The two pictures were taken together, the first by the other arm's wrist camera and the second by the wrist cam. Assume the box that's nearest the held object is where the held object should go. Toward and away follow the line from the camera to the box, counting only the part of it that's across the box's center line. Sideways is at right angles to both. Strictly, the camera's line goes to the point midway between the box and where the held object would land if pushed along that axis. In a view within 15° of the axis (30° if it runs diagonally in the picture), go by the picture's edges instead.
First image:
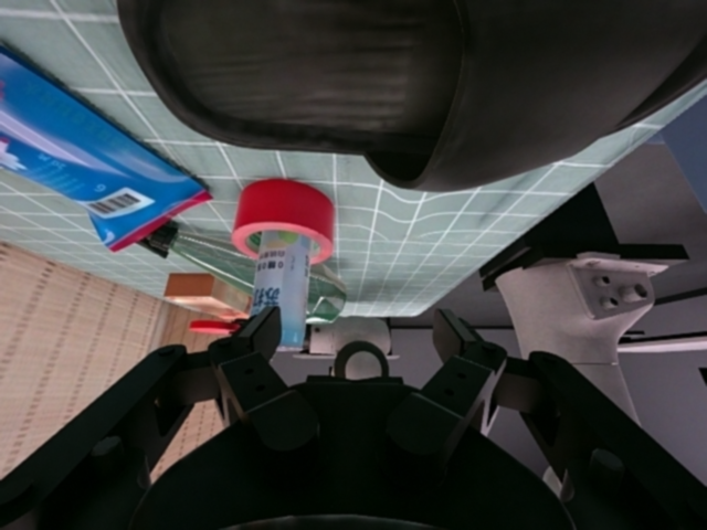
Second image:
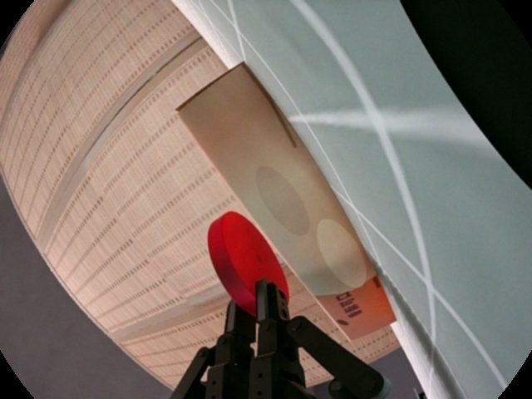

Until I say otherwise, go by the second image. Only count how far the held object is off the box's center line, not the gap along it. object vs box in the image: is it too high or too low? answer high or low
low
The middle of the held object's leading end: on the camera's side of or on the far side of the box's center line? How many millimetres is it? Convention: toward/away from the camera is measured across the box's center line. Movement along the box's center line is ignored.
Hard to tell from this view: somewhere between 1 mm to the far side and 16 mm to the far side. I'd look again from closer, or from another side.
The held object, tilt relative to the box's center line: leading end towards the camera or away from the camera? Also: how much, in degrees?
Towards, 0.4 degrees
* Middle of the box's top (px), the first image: [217, 310]
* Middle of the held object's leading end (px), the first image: [216, 324]
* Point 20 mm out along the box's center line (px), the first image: [215, 319]
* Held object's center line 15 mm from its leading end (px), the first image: [214, 331]
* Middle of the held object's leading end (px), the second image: [259, 258]
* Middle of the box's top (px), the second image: [284, 236]
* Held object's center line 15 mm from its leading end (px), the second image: [245, 266]
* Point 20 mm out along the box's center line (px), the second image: [263, 248]
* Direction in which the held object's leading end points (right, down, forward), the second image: [0.82, -0.54, -0.18]
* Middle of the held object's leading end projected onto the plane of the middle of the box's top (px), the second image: [288, 242]
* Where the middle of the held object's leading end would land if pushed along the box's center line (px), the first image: [218, 310]
